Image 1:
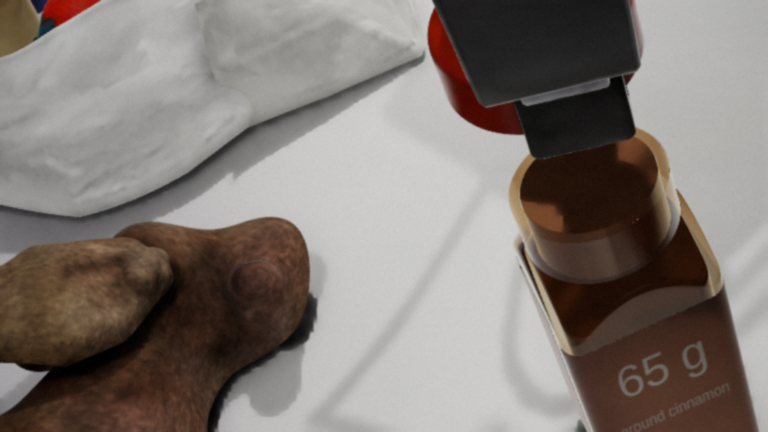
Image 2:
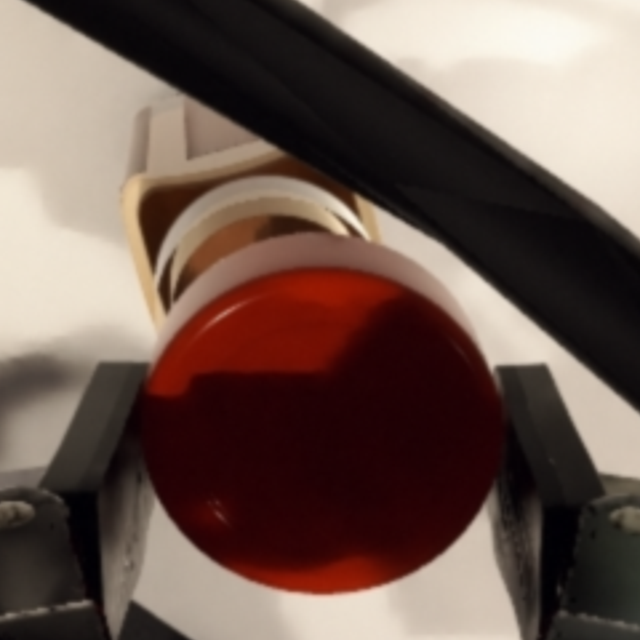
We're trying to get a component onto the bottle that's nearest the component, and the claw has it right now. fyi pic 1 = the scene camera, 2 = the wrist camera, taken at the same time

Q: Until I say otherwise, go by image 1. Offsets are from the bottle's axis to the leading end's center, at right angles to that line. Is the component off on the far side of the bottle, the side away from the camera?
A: Yes
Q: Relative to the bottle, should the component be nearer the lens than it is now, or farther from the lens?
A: Nearer
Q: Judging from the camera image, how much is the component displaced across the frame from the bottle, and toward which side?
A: 1.4 mm toward the left
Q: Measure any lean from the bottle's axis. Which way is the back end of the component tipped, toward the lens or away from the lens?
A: Toward the lens
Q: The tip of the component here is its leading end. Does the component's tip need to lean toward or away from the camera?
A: It needs to lean toward the camera.
